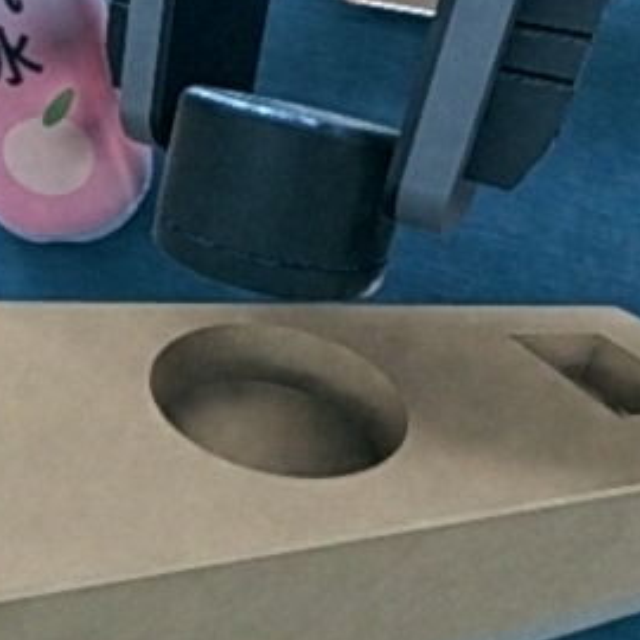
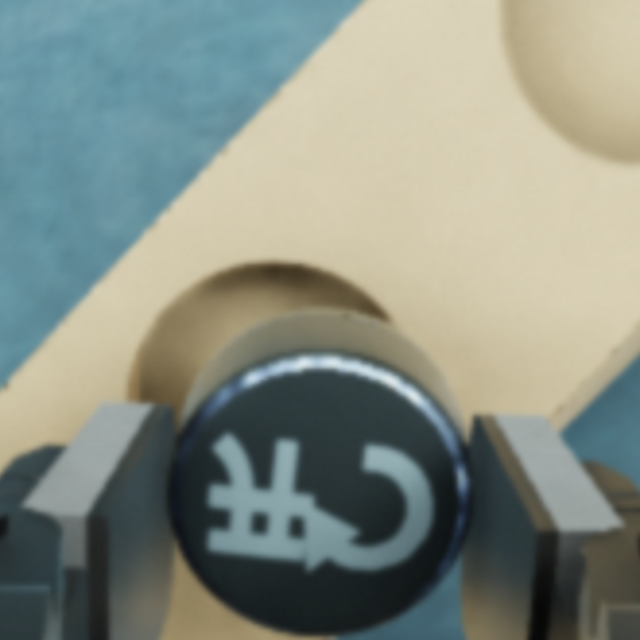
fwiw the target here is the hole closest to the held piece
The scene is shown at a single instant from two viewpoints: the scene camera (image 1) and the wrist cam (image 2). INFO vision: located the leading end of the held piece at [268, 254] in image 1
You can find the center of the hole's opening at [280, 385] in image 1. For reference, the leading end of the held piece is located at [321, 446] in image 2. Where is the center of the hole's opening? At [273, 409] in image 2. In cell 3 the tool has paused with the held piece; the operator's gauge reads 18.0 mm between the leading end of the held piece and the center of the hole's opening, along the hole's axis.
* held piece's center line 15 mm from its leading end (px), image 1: [292, 142]
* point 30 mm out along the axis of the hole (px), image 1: [325, 178]
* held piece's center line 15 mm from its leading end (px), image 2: [320, 490]
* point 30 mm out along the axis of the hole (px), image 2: [264, 472]
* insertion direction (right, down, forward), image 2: [0.03, -0.06, 1.00]
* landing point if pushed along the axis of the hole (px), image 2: [320, 411]
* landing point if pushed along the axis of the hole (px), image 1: [246, 369]
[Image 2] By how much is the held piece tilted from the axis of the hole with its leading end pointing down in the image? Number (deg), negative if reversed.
-3
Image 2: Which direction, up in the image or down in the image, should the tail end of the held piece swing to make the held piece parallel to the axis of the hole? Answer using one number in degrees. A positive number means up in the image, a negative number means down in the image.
3
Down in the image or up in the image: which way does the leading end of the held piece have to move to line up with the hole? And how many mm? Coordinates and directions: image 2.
up, 0.2 mm
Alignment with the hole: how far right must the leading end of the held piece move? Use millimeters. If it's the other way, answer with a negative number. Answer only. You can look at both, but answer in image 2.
-5.7
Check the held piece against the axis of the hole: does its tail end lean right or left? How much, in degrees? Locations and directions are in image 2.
left, 1°
